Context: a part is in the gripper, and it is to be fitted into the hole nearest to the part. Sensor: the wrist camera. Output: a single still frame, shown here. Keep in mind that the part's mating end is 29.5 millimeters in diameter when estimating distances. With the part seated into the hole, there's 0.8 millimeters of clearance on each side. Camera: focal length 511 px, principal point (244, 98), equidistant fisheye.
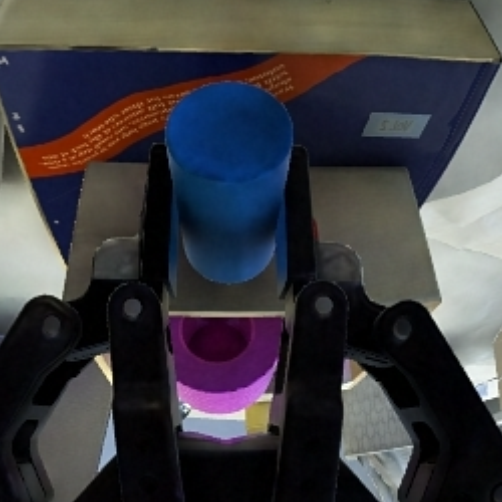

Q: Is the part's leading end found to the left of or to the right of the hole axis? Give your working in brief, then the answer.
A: Leading end at (229, 242), hole at (216, 329)
Gap along the axis ≈ 73.6 mm
Pushed straight in, it lands at (228, 319)
Its miss has a component of 12.1 px right
Scale that way ≈ 2.27 px/mm
Offset = 12.1 / 2.27 = 5.3 mm
Final answer: right
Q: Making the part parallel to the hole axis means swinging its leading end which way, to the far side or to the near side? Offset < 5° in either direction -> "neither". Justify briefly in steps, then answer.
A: If it were straight, the part would be seen about 29° from end-on
It's seen about 26° from end-on
Its tail end leans 29 - 26 = 3° to the near side, so its leading end points to the far side
Final answer: neither
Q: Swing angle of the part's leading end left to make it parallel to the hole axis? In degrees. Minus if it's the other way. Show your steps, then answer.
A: Leading end at (229, 242)
50 mm back along its center line: (228, 152)
If it were straight, that would be at (231, 143)
The difference has a component of 2.9 px left
At about 4.14 px/mm, that's 2.9 / 4.14 = 0.7 mm
Its tail end leans asin(0.7 / 50) = 1° that way, so its leading end points right
Final answer: 1
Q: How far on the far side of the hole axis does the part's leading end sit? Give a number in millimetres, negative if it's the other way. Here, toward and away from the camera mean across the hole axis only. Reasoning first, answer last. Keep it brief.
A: Leading end at (229, 242), hole at (216, 329)
Gap along the axis ≈ 73.6 mm
Pushed straight in, it lands at (228, 319)
Its miss has a component of 9.9 px to the far side
Scale that way ≈ 2.07 px/mm
Offset = 9.9 / 2.07 = 4.8 mm
Final answer: 4.8
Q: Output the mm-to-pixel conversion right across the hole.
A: 2.3
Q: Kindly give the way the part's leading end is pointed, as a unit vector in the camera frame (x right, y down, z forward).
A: [-0.02, 0.66, 0.75]
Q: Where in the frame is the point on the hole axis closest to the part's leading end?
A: (213, 255)
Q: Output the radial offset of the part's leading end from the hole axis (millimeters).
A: 7.1
